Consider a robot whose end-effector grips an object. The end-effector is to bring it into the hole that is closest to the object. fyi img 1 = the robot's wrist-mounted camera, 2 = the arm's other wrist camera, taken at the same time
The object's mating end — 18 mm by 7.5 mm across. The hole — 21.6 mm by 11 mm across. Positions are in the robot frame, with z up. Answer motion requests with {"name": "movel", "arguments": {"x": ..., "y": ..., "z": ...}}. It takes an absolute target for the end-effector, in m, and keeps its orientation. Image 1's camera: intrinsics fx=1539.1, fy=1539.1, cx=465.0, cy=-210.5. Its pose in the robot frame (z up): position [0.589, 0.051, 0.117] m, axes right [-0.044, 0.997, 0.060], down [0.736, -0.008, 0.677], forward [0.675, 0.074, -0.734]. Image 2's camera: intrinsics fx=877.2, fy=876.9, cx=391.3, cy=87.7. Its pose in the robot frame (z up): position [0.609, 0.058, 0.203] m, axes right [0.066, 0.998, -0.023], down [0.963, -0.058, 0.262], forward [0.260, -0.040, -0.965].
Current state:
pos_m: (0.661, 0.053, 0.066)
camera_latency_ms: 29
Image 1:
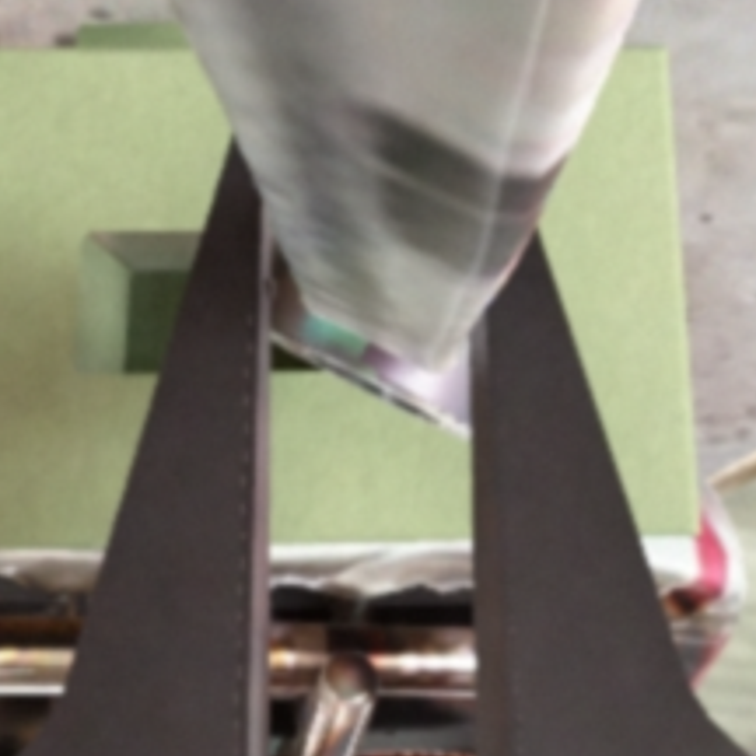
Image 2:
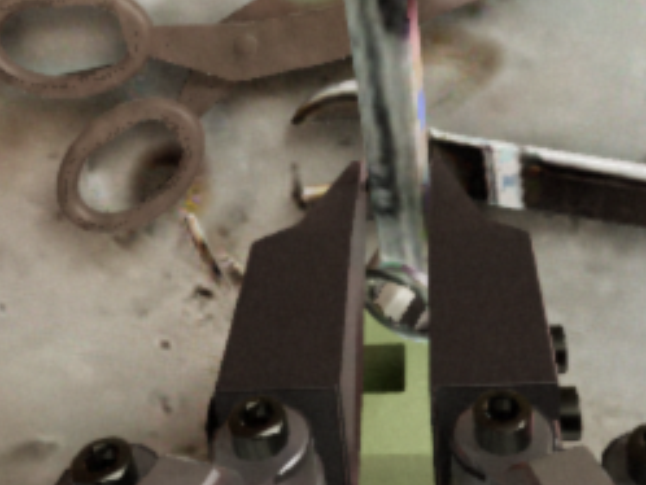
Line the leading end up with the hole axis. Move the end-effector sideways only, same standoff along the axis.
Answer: {"name": "movel", "arguments": {"x": 0.659, "y": 0.039, "z": 0.062}}
